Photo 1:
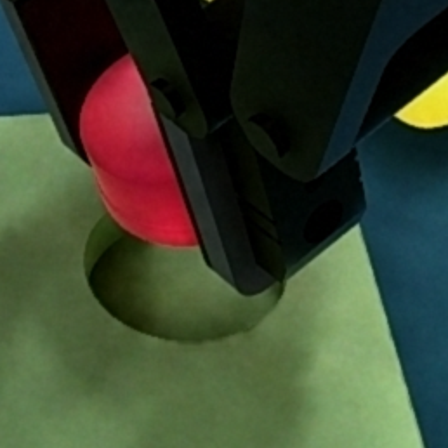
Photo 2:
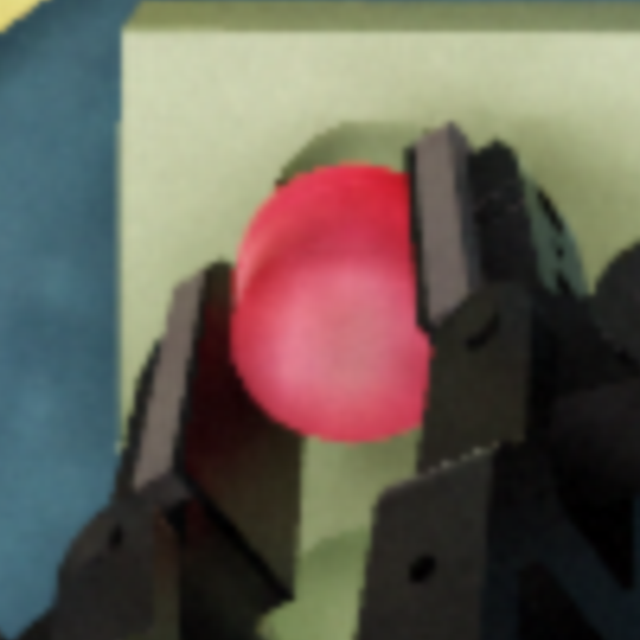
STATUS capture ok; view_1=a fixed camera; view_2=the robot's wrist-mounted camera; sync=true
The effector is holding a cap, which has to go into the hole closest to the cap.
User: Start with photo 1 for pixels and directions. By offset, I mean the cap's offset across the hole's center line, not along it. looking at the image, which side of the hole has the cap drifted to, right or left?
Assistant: right
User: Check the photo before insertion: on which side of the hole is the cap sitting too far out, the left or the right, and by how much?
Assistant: The right, 2.0 mm
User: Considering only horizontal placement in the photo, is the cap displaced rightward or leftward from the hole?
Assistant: It's displaced rightward.
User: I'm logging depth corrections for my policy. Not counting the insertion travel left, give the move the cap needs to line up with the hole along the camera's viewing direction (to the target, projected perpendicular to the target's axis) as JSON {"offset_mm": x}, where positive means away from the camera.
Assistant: {"offset_mm": -3.4}
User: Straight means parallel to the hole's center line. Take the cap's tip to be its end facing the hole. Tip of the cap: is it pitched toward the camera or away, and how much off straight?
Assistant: Away, 3.0°
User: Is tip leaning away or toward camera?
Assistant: away
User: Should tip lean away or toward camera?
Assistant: toward
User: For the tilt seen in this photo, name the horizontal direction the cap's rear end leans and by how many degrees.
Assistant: Left, 13.2°
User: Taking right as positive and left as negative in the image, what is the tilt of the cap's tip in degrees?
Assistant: 13.2°
